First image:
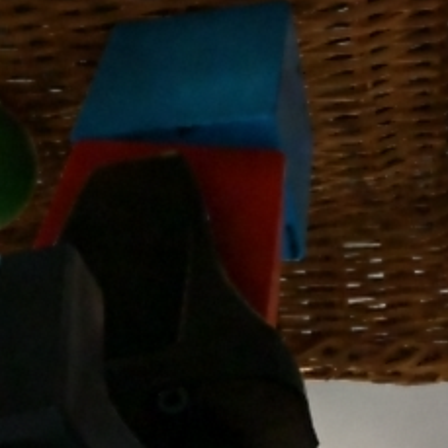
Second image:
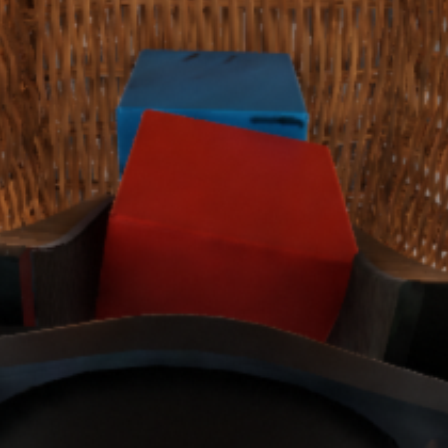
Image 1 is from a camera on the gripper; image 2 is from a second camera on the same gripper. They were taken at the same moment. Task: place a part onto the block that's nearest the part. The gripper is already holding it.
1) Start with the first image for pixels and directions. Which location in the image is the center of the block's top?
x=193, y=204

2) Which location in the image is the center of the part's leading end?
x=185, y=215

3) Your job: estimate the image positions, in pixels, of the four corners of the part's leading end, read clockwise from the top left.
x=75, y=136, x=286, y=147, x=280, y=282, x=107, y=267

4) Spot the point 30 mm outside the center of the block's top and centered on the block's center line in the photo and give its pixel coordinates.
x=173, y=298

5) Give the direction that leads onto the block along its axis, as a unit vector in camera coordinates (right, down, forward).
[0.16, -0.76, 0.63]

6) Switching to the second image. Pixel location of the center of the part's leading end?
x=217, y=205

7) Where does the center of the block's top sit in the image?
x=209, y=194

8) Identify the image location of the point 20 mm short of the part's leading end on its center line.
x=215, y=249

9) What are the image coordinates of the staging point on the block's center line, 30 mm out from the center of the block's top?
x=205, y=262

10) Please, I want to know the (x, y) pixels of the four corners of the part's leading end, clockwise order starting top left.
x=144, y=106, x=329, y=144, x=278, y=286, x=118, y=256

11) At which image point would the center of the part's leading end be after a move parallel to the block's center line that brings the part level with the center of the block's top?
x=218, y=202

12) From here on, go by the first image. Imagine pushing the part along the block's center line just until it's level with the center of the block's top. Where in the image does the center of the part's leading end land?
x=186, y=210

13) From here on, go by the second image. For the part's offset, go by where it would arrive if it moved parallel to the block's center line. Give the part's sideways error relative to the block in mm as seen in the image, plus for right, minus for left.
+2.4 mm

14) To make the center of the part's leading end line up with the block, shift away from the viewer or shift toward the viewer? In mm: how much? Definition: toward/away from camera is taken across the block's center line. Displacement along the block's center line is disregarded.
toward, 2.4 mm

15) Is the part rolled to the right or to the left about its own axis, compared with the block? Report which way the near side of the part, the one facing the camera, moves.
right

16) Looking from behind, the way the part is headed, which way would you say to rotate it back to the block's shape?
Counterclockwise.

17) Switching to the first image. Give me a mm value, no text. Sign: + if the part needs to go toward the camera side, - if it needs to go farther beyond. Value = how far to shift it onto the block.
3.1

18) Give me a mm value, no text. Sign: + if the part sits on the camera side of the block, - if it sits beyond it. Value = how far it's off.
-3.1
